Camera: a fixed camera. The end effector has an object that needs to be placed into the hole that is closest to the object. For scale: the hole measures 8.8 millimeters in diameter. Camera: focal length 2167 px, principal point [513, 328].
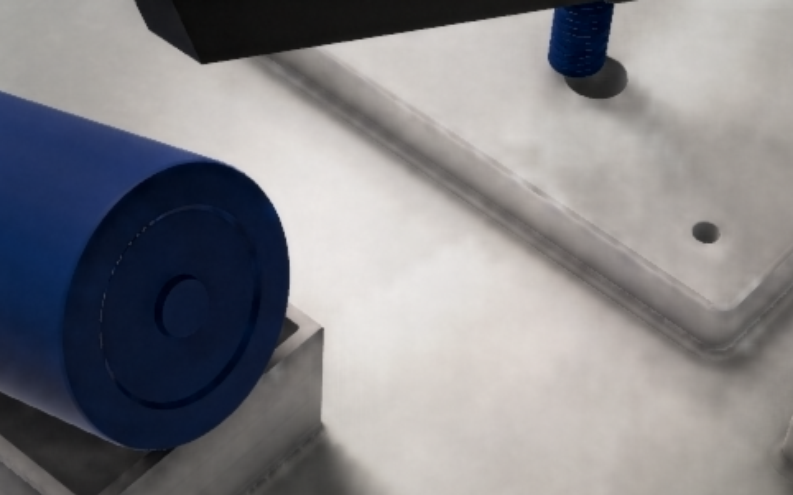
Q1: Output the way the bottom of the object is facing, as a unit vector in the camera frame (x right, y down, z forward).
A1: [-0.09, 0.63, 0.77]
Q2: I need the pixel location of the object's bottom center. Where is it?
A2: [576, 59]
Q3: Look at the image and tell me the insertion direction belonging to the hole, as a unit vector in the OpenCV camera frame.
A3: [-0.09, 0.63, 0.77]
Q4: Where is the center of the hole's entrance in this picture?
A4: [596, 75]
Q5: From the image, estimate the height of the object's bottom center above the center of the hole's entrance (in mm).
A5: 0.5 mm
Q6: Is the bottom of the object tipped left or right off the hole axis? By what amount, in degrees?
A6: 0 deg
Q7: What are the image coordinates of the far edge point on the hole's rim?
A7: [599, 54]
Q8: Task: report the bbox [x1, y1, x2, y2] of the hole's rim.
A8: [564, 53, 626, 97]
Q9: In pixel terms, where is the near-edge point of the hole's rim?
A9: [592, 97]
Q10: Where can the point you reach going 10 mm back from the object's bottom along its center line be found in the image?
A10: [584, 6]
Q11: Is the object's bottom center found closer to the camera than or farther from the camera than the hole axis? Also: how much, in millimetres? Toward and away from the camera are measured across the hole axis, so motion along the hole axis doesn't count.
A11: Farther, 2.1 mm
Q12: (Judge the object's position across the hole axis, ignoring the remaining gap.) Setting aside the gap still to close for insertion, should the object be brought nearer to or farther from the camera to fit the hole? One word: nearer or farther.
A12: nearer
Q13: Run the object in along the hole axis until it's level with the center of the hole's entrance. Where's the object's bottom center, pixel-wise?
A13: [575, 62]
